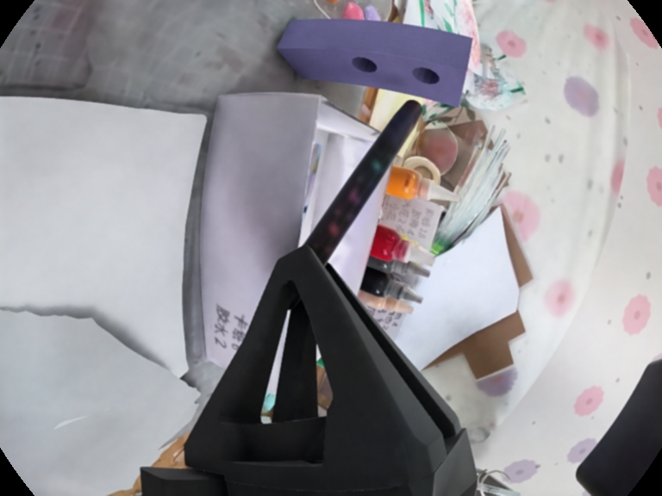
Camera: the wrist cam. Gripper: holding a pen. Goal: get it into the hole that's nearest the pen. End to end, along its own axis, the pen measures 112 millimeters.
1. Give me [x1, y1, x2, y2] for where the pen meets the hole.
[330, 40, 470, 180]
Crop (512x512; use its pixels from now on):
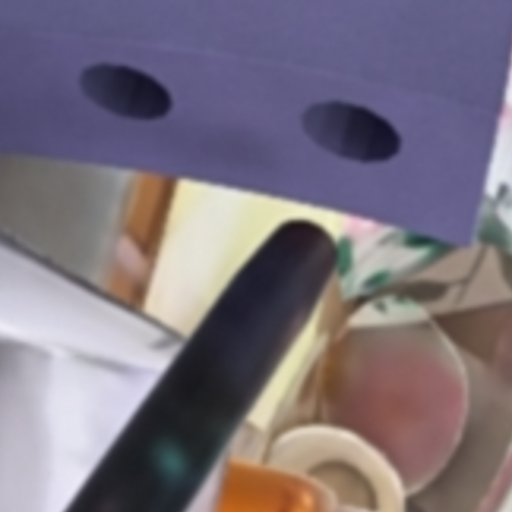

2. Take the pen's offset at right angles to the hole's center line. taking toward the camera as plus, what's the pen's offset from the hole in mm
-3.6 mm

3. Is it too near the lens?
No
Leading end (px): (314, 237)
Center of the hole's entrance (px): (350, 132)

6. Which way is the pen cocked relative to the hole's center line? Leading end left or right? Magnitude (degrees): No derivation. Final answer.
13 degrees right
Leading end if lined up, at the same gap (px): (323, 227)
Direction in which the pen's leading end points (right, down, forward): [0.55, -0.83, 0.10]

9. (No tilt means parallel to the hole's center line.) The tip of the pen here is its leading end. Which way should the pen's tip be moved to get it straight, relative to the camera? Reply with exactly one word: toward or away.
toward
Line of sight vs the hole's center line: 55 degrees
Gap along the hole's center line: 16.5 mm
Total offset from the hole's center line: 3.7 mm
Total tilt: 19 degrees
